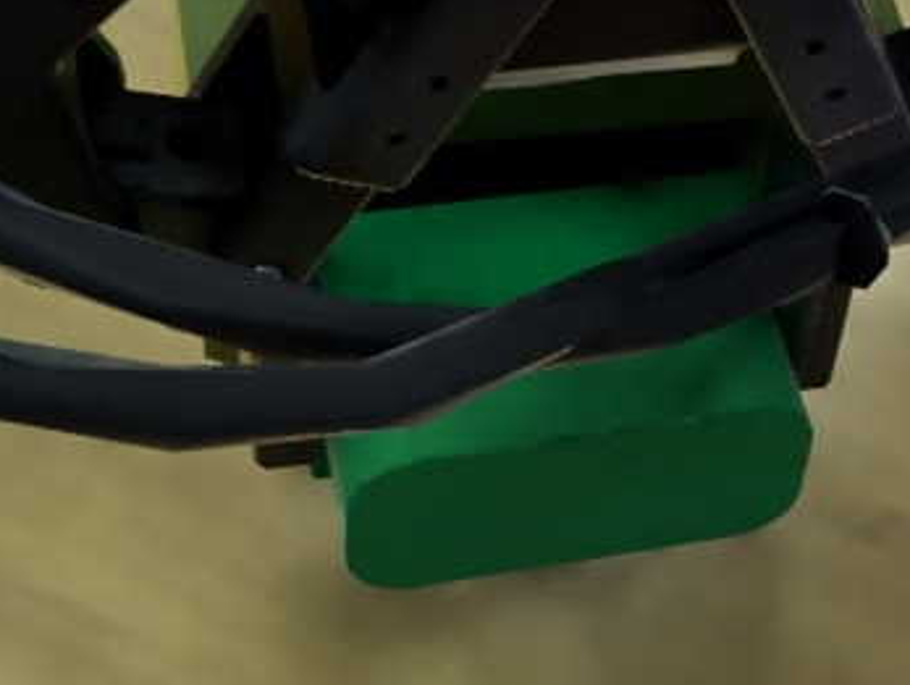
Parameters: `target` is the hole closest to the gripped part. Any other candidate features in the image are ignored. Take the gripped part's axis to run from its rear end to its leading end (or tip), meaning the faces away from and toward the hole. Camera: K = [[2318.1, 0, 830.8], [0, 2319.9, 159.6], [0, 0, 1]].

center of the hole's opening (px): (551, 209)
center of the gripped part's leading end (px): (524, 270)
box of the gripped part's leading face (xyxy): [287, 167, 757, 372]
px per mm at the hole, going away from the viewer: 4.3
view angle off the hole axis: 53.3 degrees
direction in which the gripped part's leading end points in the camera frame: [-0.28, -0.72, 0.64]
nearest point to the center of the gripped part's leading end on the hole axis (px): (563, 258)
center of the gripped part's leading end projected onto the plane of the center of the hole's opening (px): (513, 220)

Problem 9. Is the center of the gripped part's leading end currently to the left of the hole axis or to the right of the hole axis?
left

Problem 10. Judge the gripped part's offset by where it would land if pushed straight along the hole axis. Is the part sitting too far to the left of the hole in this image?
Yes

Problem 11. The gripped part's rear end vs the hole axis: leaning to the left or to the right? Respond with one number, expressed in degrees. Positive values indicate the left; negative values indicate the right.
-1.6

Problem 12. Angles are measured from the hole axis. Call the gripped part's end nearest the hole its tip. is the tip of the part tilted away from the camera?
yes

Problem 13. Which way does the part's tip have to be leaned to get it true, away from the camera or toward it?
Toward

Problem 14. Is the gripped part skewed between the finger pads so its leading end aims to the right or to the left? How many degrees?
0.1 degrees right
